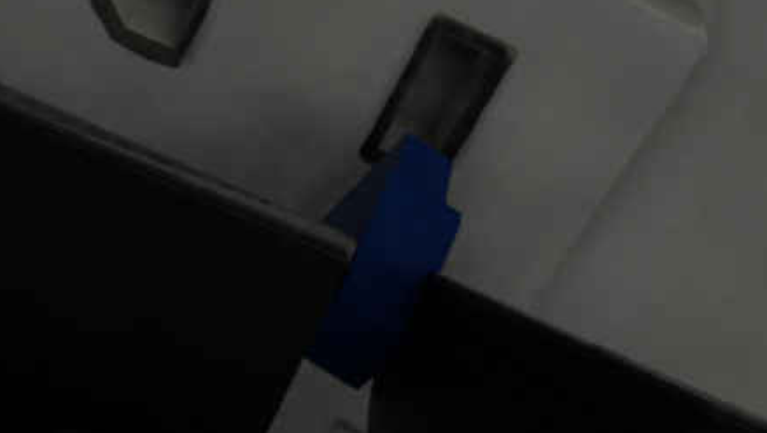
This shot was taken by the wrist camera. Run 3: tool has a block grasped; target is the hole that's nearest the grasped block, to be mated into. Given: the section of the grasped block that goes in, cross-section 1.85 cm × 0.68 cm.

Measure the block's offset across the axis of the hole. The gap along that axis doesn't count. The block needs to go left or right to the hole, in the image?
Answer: Right
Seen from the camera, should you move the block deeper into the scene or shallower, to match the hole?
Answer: Shallower
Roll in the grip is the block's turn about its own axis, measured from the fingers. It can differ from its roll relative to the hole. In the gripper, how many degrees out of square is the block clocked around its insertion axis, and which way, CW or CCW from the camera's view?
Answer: 13° CW
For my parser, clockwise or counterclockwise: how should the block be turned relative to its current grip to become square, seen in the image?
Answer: counterclockwise
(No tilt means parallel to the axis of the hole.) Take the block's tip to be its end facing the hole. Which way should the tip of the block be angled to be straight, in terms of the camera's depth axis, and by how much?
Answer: Away from the camera, 4°
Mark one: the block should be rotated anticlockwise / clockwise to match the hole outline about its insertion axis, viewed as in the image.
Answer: anticlockwise
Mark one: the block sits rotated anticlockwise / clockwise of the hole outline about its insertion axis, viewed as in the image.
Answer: clockwise
